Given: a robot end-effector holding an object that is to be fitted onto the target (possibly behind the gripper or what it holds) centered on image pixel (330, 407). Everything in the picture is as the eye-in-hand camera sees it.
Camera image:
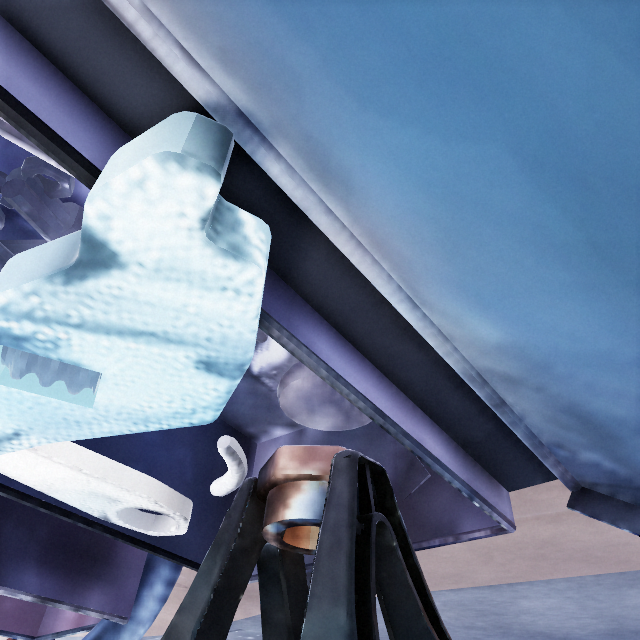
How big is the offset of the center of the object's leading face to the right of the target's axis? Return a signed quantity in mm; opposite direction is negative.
-2.2
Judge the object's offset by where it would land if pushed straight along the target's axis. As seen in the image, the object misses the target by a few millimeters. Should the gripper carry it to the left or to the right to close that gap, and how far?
To the right, 2.2 mm
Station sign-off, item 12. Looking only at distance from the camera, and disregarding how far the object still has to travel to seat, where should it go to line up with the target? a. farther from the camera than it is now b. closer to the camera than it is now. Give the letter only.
a
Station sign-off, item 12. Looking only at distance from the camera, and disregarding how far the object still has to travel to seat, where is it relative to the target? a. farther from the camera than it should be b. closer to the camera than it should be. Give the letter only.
b
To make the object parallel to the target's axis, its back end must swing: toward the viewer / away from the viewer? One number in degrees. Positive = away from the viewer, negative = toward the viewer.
0
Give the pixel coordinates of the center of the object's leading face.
[317, 469]
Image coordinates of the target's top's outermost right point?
[382, 410]
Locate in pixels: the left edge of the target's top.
[278, 404]
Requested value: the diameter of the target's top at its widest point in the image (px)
104 px
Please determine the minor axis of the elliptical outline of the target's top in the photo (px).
57 px
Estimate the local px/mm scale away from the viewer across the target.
1.9
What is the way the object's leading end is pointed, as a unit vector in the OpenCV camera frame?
[0.07, -0.74, 0.67]
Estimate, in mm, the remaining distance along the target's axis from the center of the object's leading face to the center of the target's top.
25.9 mm
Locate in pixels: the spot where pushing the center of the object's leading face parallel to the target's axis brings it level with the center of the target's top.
[323, 380]
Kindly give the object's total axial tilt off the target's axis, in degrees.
1°
